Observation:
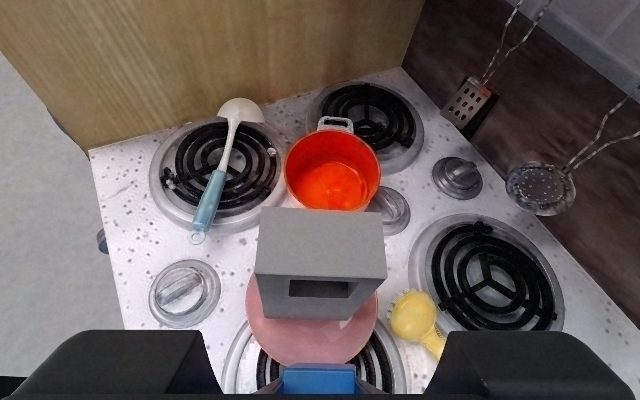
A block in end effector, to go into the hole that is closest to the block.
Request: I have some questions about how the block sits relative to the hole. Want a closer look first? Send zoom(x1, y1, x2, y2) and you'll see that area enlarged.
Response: zoom(240, 210, 430, 400)
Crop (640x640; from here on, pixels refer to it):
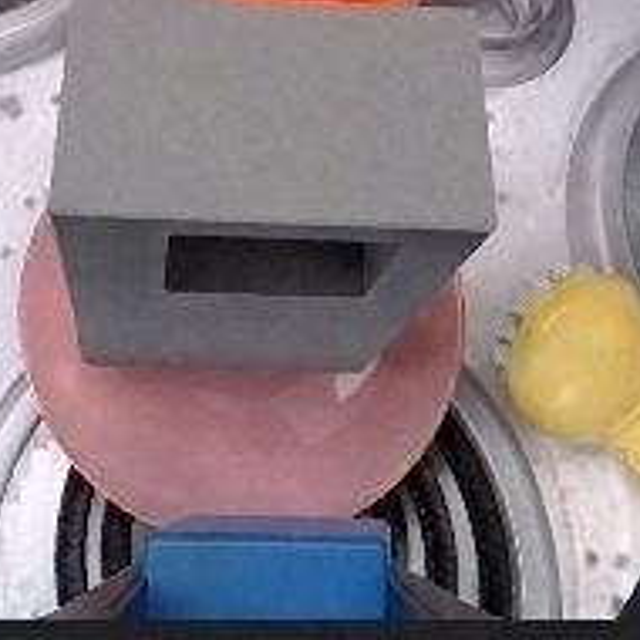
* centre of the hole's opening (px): [274, 269]
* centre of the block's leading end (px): [275, 524]
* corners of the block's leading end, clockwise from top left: [141, 531], [184, 512], [390, 517], [388, 537]
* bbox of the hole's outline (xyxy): [163, 234, 403, 298]
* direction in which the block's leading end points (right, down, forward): [0.01, -0.92, 0.38]

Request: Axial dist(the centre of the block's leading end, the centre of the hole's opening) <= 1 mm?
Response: no
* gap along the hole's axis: 35.0 mm
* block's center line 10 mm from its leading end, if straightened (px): [275, 611]
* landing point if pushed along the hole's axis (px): [276, 262]

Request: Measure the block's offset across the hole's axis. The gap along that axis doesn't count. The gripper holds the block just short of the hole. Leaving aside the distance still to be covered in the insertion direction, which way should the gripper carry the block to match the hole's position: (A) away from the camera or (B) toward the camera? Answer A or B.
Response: A

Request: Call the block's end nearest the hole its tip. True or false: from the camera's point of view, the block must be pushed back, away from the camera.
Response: True

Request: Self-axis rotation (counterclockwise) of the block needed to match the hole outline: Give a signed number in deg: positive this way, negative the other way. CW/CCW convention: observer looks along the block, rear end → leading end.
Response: -12

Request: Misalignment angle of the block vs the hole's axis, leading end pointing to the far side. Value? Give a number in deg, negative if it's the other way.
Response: -8
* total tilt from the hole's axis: 8°
